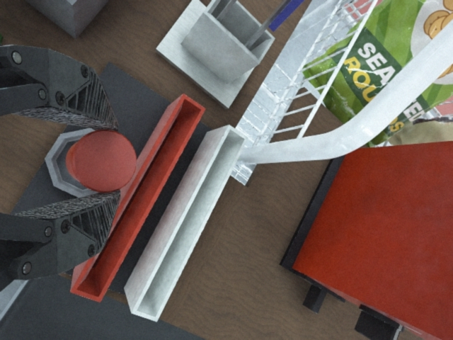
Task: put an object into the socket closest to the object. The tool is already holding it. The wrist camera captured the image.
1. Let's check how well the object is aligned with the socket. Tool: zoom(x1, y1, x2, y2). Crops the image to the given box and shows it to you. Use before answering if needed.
zoom(30, 100, 170, 240)
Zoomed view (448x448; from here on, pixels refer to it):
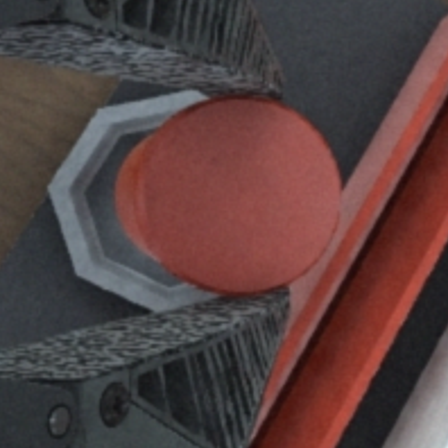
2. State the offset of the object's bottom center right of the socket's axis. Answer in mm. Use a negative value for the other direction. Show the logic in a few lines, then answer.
Bottom at (193, 196), socket at (180, 201)
Gap along the axis ≈ 33.7 mm
Pushed straight in, it lands at (193, 200)
Its miss has a component of 13.1 px right
Scale that way ≈ 4.3 px/mm
Offset = 13.1 / 4.3 = 3.0 mm
So: +3.0
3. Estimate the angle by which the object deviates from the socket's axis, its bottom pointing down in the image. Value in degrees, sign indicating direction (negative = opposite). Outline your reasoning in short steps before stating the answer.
Bottom at (193, 196)
30 mm back along its center line: (240, 196)
If it were straight, that would be at (194, 192)
The difference has a component of 2.9 px down in the image
At about 5.04 px/mm, that's 2.9 / 5.04 = 0.6 mm
Its top leans asin(0.6 / 30) = 1° that way, so its bottom points up in the image
So: -1
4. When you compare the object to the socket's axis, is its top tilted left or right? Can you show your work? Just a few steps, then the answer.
Bottom at (193, 196)
30 mm back along its center line: (240, 196)
If it were straight, that would be at (194, 192)
The difference has a component of 47.1 px right
At about 5.48 px/mm, that's 47.1 / 5.48 = 8.6 mm
Its top leans asin(8.6 / 30) = 17° that way, so its bottom points left
So: right
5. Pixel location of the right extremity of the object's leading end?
(265, 197)
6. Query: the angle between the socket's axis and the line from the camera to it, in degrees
1
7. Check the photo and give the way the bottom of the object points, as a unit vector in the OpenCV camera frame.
[-0.66, -0.02, 0.75]
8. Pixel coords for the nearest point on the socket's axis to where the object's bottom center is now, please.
(178, 197)
